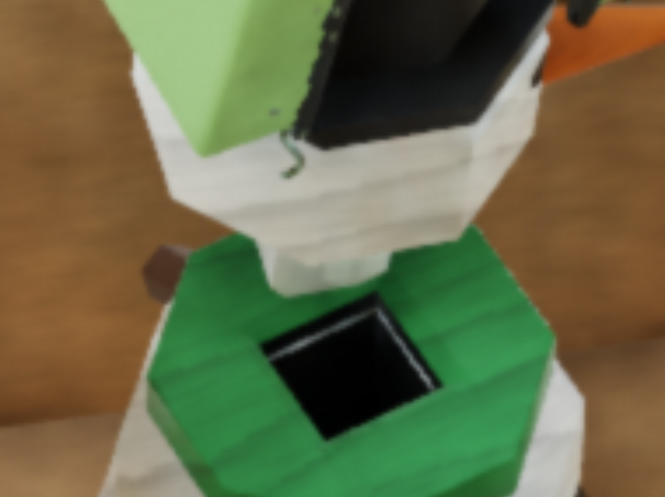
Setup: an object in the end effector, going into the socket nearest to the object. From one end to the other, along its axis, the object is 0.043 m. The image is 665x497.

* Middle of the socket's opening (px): (351, 354)
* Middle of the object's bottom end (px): (310, 259)
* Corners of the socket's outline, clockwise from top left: (243, 329), (379, 267), (458, 378), (321, 442)
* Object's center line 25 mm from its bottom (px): (342, 28)
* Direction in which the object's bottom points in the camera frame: [-0.08, 0.56, 0.83]
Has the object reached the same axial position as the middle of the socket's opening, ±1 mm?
Yes
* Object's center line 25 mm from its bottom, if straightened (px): (312, 27)
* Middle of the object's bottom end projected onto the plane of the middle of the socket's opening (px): (310, 265)
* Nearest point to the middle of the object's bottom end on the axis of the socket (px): (351, 347)
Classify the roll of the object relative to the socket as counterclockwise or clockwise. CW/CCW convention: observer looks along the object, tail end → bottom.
Clockwise
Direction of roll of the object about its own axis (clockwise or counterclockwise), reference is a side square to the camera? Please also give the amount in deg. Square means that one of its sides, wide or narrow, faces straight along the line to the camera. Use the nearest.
Counterclockwise, 22°
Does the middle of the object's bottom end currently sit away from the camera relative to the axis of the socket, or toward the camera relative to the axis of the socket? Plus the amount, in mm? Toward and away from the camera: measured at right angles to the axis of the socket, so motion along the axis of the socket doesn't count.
Away, 7.1 mm
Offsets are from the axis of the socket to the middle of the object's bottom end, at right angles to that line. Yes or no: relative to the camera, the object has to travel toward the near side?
Yes
